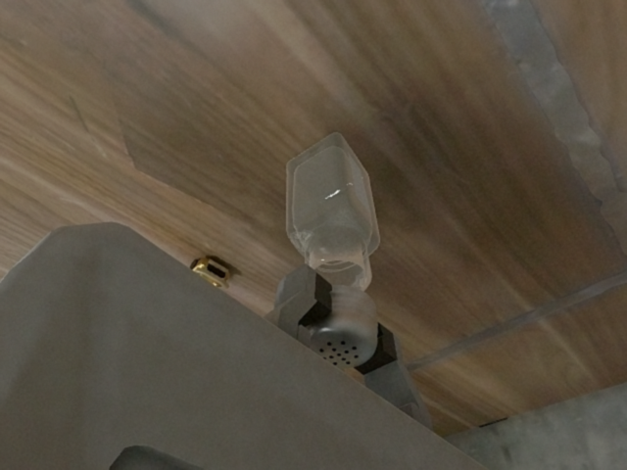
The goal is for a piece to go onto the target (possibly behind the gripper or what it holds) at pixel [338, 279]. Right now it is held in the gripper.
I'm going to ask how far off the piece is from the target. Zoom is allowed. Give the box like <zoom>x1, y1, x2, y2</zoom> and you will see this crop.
<zoom>260, 220, 420, 380</zoom>
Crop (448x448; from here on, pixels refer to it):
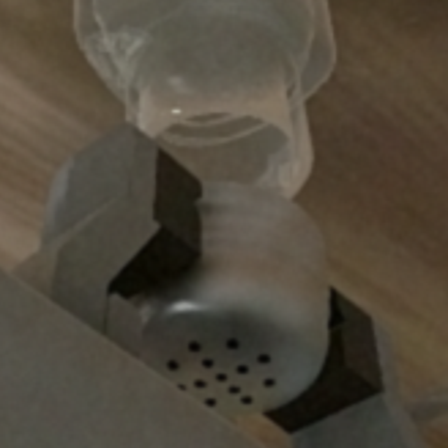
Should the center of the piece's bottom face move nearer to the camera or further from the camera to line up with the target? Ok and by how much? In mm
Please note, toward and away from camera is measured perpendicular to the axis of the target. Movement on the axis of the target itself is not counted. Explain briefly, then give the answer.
Leading end at x=222, y=255, target at x=219, y=166
Gap along the axis ≈ 9.1 mm
Pushed straight on, it lands at x=218, y=210
Its miss has a component of 43.6 px further from the camera
Scale that way ≈ 3.97 px/mm
Offset = 43.6 / 3.97 = 11.0 mm
So: nearer, 11.0 mm
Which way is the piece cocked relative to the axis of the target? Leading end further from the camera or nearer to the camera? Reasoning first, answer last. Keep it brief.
Leading end at x=222, y=255
20 mm back along its center line: x=221, y=362
If it were straight, that would be at x=232, y=370
The difference has a component of 7.2 px nearer to the camera
At about 3.66 px/mm, that's 7.2 / 3.66 = 2.0 mm
Its back end leans asin(2.0 / 20) = 6° that way, so its leading end points further from the camera
So: further
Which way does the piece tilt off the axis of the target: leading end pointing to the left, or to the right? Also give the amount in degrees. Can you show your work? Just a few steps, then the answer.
Leading end at x=222, y=255
20 mm back along its center line: x=221, y=362
If it were straight, that would be at x=232, y=370
The difference has a component of 10.6 px to the left
At about 6.91 px/mm, that's 10.6 / 6.91 = 1.5 mm
Its back end leans asin(1.5 / 20) = 4° that way, so its leading end points to the right
So: right, 4°
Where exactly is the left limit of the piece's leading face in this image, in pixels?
x=121, y=257
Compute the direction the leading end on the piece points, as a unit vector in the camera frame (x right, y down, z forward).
[0.07, -0.60, 0.80]
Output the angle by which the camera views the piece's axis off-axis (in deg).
49°
